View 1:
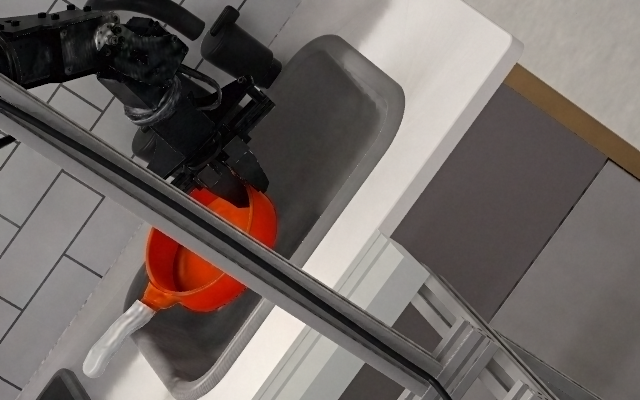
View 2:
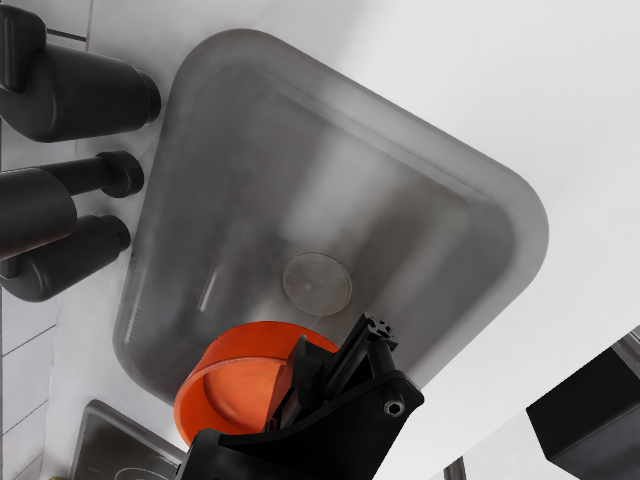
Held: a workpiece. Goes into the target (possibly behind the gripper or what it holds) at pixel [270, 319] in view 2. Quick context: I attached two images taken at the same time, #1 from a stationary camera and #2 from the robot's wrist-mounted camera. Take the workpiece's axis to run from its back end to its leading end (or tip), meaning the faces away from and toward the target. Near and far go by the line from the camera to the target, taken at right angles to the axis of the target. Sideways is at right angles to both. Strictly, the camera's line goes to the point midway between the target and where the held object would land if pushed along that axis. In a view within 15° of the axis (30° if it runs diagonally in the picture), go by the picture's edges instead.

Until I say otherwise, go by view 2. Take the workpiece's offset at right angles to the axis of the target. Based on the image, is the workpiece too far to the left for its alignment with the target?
No
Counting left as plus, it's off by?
-19 mm
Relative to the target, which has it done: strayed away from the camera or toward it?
away
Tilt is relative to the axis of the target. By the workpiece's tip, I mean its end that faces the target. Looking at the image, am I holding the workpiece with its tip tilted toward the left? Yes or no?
Yes
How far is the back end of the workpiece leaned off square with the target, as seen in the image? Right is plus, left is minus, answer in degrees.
12°
